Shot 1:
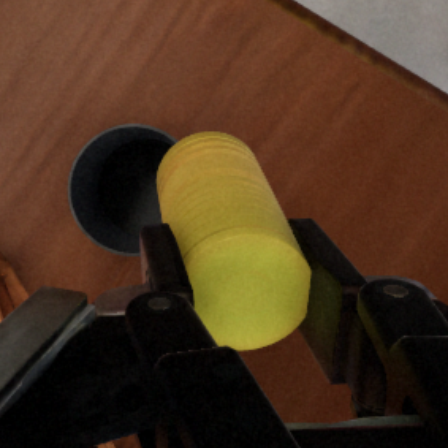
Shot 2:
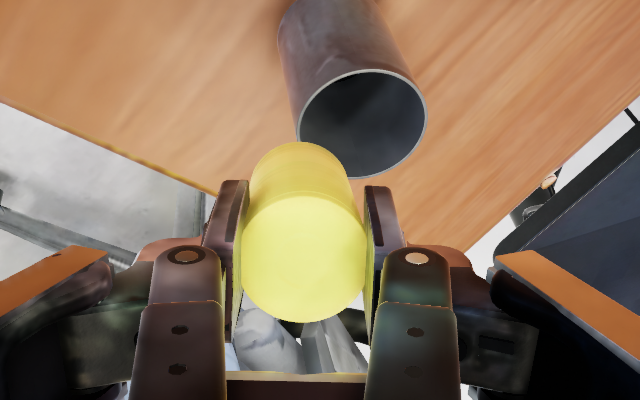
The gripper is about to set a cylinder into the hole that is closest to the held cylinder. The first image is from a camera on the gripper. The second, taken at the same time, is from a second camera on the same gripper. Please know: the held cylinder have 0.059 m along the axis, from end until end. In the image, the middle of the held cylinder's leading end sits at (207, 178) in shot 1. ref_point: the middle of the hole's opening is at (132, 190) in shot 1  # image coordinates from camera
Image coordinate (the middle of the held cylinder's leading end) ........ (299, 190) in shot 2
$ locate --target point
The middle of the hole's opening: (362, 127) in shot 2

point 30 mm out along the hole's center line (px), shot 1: (122, 191)
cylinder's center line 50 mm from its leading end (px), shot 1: (237, 272)
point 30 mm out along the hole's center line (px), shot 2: (382, 186)
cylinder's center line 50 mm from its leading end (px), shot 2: (302, 247)
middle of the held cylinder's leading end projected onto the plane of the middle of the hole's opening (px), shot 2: (288, 139)
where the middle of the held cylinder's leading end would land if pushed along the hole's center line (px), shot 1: (206, 178)
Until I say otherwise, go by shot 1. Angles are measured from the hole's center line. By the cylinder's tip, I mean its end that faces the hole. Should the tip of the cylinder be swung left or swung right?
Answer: It should be swung right.
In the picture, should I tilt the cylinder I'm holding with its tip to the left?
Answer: No
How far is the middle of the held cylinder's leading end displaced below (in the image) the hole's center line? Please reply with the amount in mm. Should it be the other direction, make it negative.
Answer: -3.7
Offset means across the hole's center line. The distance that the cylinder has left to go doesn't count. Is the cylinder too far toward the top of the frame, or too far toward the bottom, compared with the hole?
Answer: Too far toward the top
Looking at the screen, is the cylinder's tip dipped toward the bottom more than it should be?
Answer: No
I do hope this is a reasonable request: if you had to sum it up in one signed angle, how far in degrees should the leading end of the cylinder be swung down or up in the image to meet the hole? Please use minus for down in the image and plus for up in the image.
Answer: -25°
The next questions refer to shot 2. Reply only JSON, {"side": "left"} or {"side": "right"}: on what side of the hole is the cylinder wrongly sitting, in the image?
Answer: {"side": "left"}
